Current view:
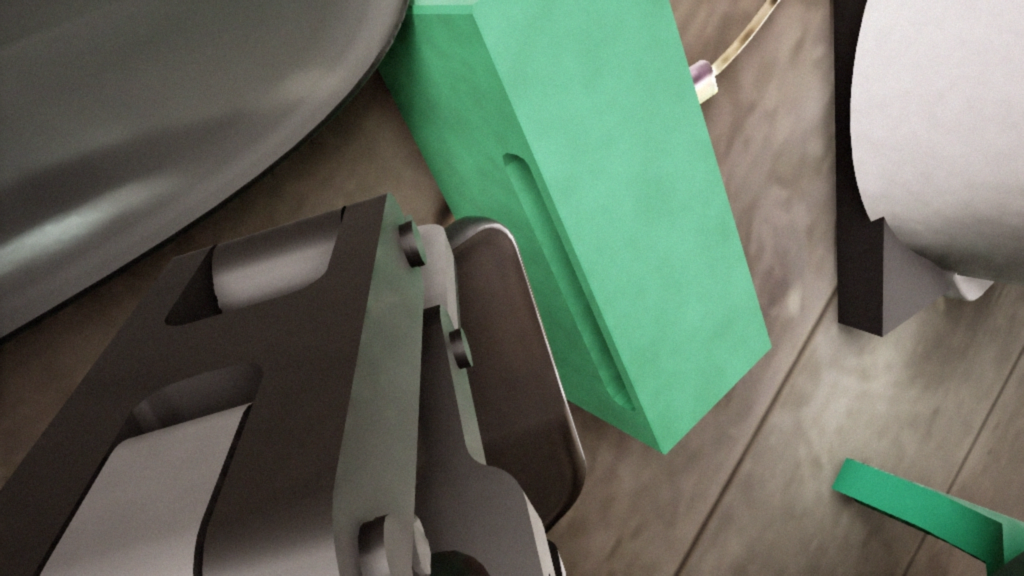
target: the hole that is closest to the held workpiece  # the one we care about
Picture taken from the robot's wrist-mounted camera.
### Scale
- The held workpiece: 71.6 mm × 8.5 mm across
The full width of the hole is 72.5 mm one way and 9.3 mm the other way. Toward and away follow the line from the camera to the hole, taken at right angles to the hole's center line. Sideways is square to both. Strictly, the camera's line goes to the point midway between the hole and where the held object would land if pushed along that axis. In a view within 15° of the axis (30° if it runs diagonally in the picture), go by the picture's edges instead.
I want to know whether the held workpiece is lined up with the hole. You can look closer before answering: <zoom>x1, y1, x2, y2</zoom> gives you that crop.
<zoom>350, 0, 860, 510</zoom>
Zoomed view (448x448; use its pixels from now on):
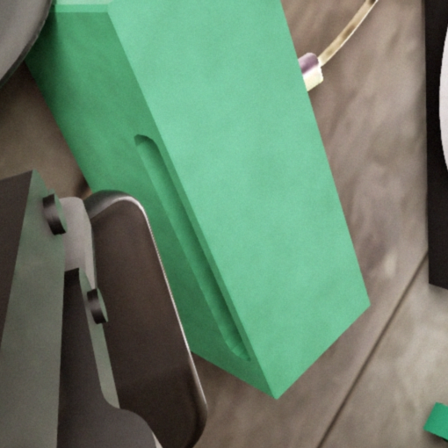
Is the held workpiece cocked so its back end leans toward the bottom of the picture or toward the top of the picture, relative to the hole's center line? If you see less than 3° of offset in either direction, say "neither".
neither
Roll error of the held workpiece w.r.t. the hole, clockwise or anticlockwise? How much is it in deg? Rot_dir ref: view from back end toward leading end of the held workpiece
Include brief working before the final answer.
Across its leading end, its midline runs from (132, 191) to (202, 409)
Matched to the hole, that would run from (132, 191) to (202, 409)
So it's rolled about 0°
=> 0°
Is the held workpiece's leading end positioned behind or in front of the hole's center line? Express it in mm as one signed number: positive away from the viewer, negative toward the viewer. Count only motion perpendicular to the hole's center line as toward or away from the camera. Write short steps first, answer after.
Leading end at (170, 309), hole at (196, 258)
Gap along the axis ≈ 15.5 mm
Pushed straight in, it lands at (215, 269)
Its miss has a component of 6.7 px toward the viewer
Scale that way ≈ 1.62 px/mm
Offset = 6.7 / 1.62 = 4.1 mm
=> -4.1
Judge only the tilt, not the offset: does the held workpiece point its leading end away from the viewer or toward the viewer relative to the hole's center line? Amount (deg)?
13° away
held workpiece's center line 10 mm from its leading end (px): (142, 334)
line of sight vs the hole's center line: 67°
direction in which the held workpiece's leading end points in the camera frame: [0.66, -0.52, 0.54]
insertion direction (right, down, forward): [0.72, -0.60, 0.34]
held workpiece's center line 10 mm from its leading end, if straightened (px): (139, 337)
